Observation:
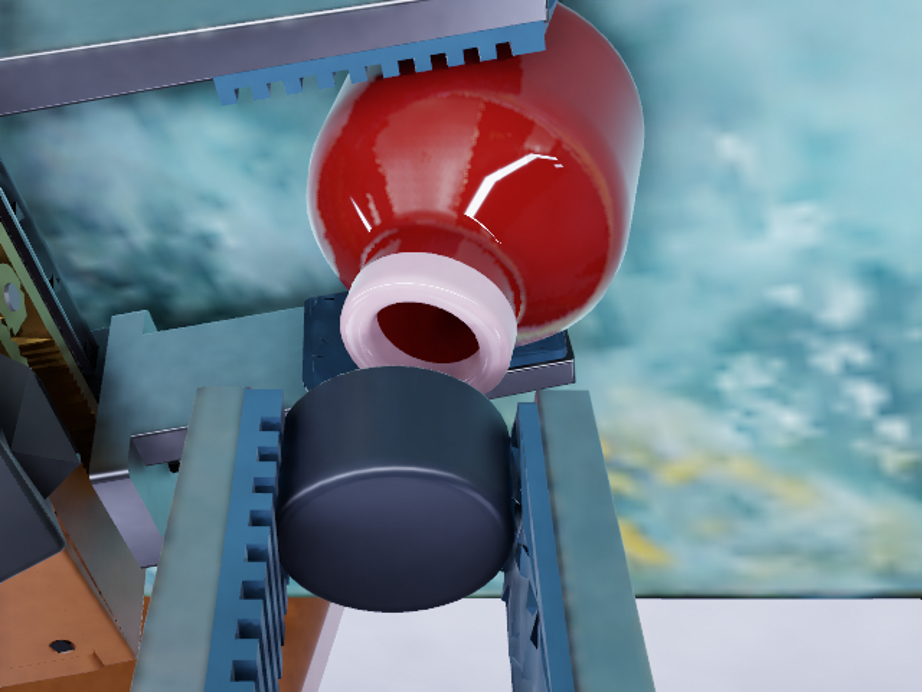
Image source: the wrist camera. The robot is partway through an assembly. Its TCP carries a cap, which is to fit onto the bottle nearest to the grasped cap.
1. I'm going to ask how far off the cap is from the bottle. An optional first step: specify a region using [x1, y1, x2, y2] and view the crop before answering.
[150, 210, 580, 640]
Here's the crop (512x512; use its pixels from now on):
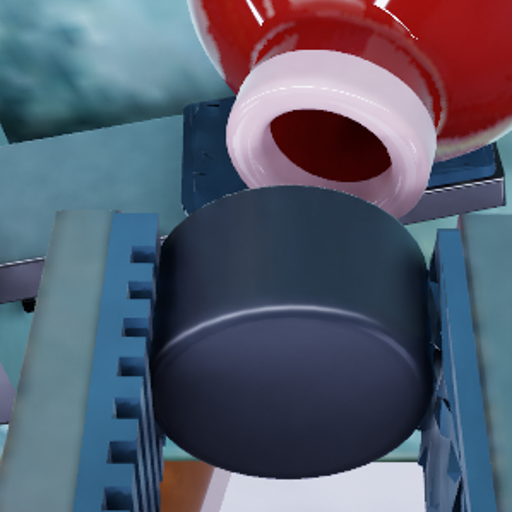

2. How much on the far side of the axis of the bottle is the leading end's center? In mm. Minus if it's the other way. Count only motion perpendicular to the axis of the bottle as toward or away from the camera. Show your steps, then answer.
Leading end at (290, 282), bottle at (323, 163)
Gap along the axis ≈ 17.0 mm
Pushed straight on, it lands at (331, 154)
Its miss has a component of 11.9 px towards the camera
Scale that way ≈ 6.42 px/mm
Offset = 11.9 / 6.42 = 1.9 mm
=> -1.9

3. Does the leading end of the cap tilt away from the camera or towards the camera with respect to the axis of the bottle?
away

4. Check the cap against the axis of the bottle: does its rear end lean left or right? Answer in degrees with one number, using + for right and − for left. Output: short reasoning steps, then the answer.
Leading end at (290, 282)
10 mm back along its center line: (290, 366)
If it were straight, that would be at (263, 369)
The difference has a component of 24.8 px right
At about 11.23 px/mm, that's 24.8 / 11.23 = 2.2 mm
Its rear end leans asin(2.2 / 10) = 13° that way, so its leading end points left
=> 13
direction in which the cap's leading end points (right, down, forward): [-0.04, -0.68, 0.73]
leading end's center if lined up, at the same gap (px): (281, 291)
